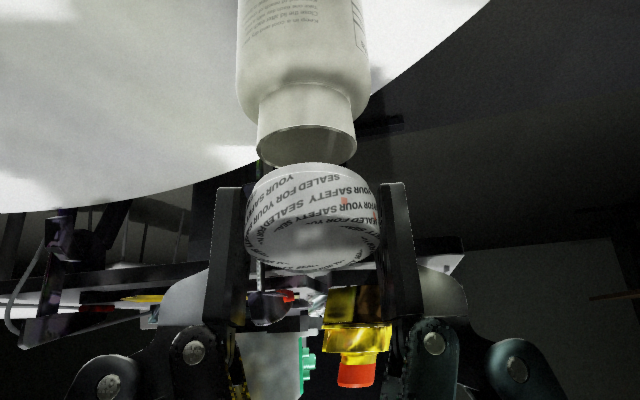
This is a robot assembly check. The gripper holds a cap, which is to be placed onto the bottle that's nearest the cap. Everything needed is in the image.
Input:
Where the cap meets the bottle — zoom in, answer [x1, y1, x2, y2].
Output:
[180, 90, 410, 320]
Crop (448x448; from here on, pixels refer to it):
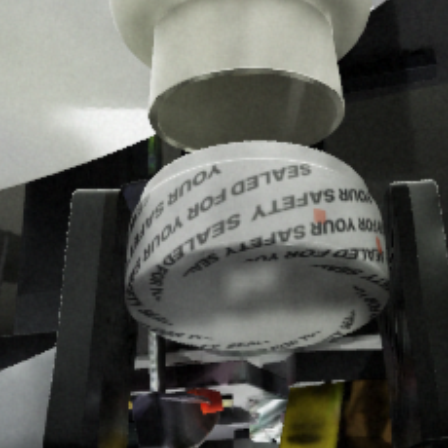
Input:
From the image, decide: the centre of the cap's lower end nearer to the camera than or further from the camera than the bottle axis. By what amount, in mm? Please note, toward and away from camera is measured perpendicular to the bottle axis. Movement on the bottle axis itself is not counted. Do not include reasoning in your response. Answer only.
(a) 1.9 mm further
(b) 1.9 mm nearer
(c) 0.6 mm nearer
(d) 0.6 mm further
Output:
a
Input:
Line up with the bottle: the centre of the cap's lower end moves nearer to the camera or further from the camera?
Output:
Nearer
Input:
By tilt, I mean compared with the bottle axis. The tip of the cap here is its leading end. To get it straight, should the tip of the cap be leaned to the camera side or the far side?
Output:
Lean it 11.4° to the camera side.
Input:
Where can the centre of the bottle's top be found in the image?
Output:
(247, 120)
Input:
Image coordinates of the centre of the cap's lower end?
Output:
(255, 208)
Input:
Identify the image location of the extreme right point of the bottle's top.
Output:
(345, 117)
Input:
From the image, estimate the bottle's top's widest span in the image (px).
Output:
197 px
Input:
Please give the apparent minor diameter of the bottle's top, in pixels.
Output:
92 px
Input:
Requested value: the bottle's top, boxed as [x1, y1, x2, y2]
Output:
[148, 68, 344, 160]
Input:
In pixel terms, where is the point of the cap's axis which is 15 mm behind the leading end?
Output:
(258, 292)
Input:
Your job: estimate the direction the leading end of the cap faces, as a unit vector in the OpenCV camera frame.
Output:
[-0.04, -0.86, 0.52]
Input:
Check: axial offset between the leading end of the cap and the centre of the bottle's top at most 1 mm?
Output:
No
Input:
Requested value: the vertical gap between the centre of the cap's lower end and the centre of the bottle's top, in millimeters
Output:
15.0 mm
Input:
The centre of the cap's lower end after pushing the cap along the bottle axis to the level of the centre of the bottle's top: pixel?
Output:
(252, 125)
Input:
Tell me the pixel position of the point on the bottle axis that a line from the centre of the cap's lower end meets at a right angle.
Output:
(250, 204)
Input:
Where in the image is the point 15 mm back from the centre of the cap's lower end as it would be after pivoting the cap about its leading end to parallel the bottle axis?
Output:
(259, 298)
